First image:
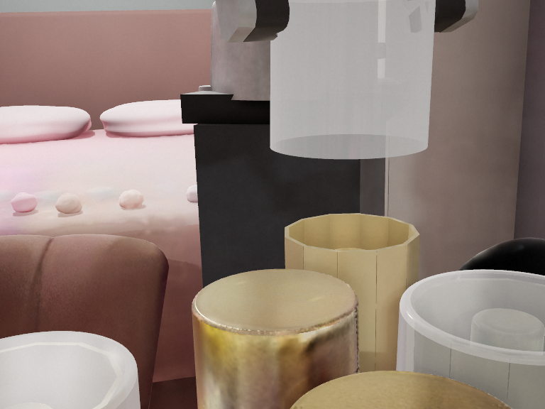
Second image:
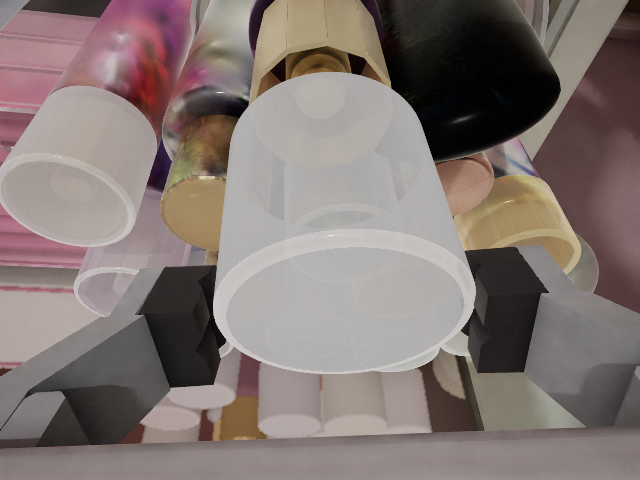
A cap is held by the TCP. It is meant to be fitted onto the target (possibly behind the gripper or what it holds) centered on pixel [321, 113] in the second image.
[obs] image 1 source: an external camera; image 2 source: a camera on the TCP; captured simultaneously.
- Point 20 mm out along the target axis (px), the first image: [350, 168]
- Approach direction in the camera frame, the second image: [-0.03, -0.75, 0.66]
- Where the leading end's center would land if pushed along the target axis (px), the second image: [323, 103]
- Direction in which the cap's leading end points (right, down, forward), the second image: [-0.04, -0.76, 0.65]
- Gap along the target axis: 26.8 mm
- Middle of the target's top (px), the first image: [350, 230]
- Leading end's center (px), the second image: [327, 162]
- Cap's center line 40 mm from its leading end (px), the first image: [349, 12]
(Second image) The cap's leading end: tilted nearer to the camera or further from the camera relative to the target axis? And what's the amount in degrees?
Nearer, 1°
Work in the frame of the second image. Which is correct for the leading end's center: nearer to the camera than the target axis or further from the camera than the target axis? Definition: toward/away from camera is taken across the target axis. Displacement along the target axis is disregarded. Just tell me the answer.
Nearer
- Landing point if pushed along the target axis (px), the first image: [347, 227]
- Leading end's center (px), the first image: [347, 145]
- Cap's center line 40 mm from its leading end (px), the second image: [339, 295]
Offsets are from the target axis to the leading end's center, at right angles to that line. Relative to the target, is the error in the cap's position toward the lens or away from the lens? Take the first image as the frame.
Away from the lens
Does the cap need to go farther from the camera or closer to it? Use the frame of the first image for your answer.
Closer to the camera, by 3.0 mm.
